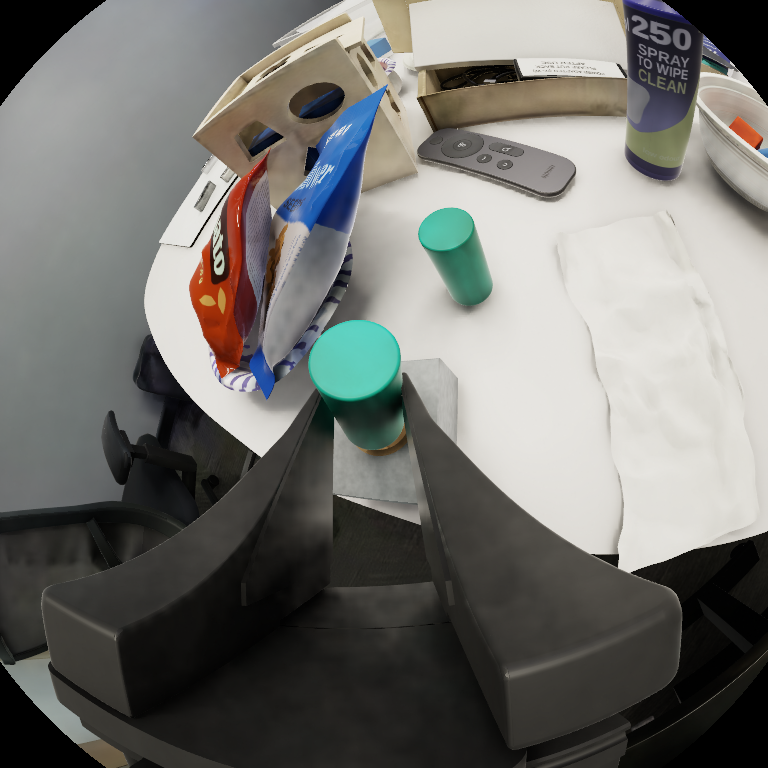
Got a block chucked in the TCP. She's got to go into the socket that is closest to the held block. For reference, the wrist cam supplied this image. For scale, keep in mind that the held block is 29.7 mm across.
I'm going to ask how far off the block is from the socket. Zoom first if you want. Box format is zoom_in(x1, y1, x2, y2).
zoom_in(230, 270, 500, 540)
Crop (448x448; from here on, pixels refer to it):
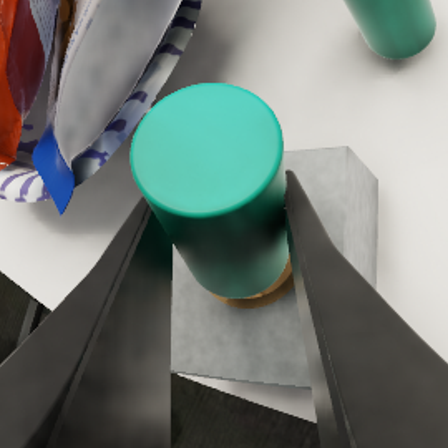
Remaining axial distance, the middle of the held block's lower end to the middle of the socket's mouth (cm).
0.77 cm
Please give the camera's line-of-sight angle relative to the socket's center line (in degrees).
28 degrees
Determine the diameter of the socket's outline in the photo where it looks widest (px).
109 px
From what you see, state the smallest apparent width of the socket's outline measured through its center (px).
96 px
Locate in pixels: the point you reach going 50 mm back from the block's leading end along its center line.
[211, 168]
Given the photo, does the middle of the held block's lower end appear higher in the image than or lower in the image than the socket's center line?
lower
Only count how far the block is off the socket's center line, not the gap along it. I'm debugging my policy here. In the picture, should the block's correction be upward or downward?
Upward
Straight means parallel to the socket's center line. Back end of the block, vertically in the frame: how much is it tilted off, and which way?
17°, up
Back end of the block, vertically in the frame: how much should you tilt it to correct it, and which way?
17°, down
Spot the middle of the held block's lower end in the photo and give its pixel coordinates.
[237, 249]
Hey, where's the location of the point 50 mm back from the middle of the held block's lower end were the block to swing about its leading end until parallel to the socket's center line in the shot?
[128, 215]
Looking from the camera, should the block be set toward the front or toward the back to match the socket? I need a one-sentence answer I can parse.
It should be set toward the back.
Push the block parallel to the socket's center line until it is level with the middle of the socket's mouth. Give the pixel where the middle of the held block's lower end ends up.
[249, 253]
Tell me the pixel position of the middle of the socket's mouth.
[249, 243]
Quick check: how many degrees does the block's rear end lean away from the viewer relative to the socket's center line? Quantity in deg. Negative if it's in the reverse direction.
-16
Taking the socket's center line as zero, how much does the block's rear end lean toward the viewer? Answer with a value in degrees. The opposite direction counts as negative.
+16
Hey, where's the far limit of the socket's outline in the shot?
[205, 229]
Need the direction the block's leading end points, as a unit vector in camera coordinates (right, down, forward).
[0.08, 0.43, 0.90]
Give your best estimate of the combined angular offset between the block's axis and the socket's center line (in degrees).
23 degrees
